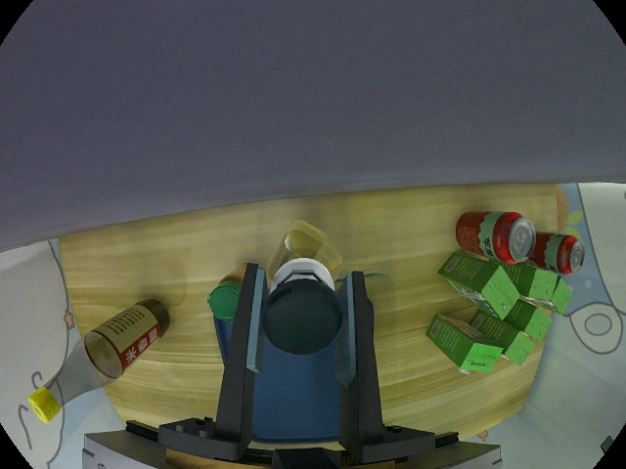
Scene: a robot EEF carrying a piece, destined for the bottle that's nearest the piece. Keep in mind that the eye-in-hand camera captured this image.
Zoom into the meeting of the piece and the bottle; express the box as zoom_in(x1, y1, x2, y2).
zoom_in(260, 260, 380, 380)
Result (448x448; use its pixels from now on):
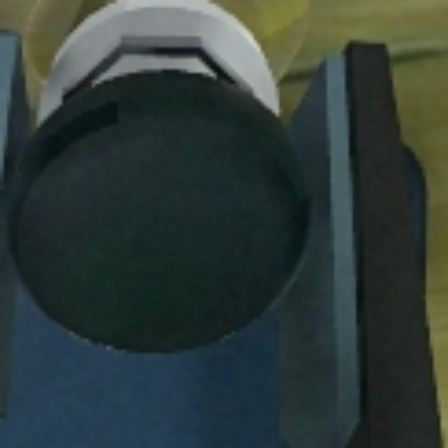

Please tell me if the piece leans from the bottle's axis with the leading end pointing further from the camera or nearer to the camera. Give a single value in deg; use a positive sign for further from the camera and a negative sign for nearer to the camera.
-3.8
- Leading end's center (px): (158,202)
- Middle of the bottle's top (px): (158,138)
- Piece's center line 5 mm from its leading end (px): (159,224)
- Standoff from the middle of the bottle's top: 20.5 mm
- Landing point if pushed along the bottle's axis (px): (158,138)
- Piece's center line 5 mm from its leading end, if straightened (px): (157,221)
